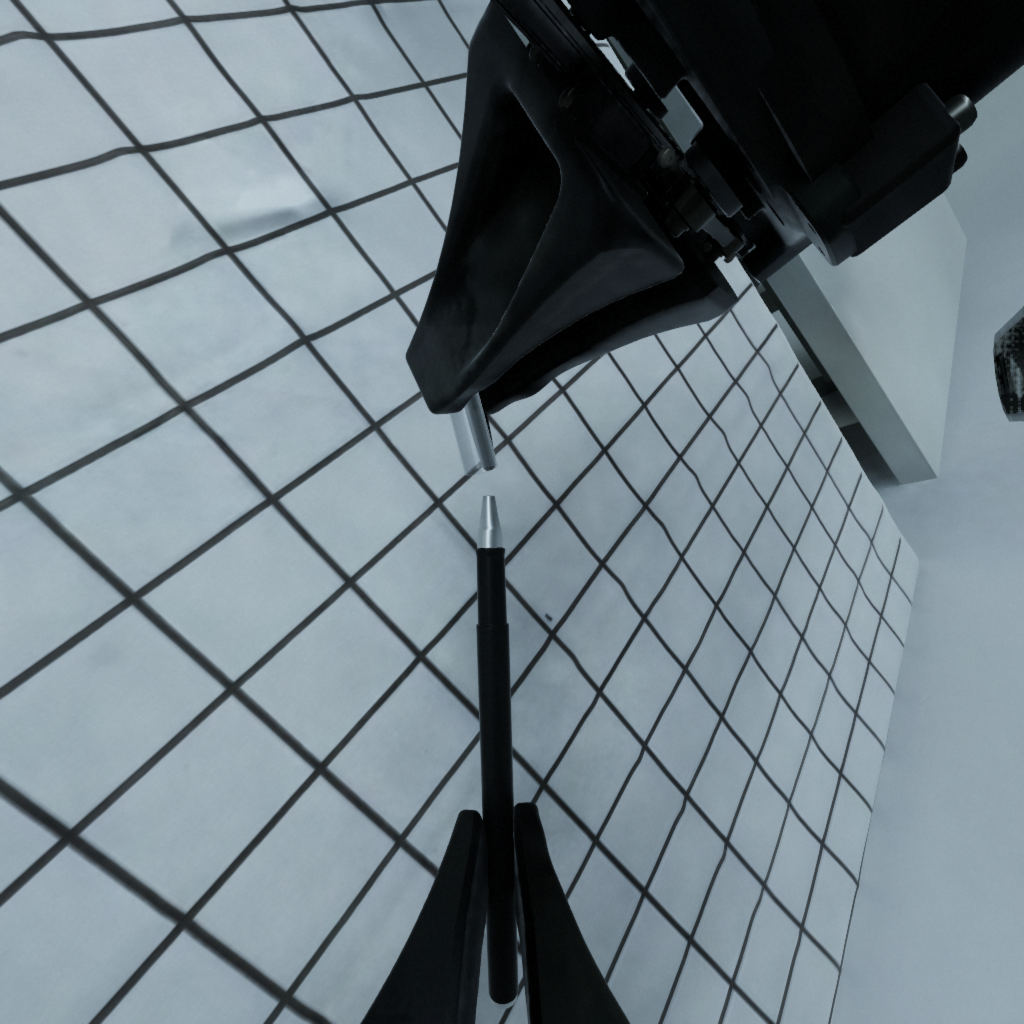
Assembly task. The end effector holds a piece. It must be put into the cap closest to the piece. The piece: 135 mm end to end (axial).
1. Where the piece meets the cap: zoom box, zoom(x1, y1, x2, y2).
zoom(420, 430, 590, 600)
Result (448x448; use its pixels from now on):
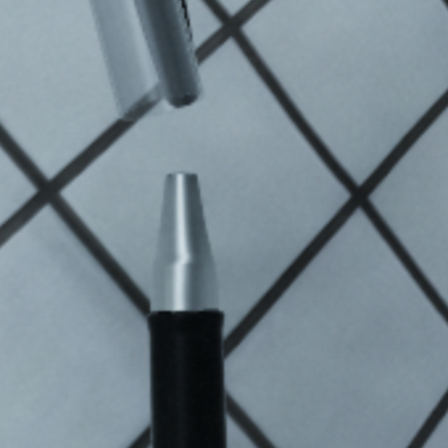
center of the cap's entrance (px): [162, 106]
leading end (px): [181, 173]
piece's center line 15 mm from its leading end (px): [185, 309]
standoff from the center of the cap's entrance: 7.3 mm
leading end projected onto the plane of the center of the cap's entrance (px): [164, 109]
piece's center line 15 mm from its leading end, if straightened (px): [215, 305]

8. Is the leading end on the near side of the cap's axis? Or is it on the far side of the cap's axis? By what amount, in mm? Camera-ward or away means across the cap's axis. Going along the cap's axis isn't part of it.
far side, 2.4 mm

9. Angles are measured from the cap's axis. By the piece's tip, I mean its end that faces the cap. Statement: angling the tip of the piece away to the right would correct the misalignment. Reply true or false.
false
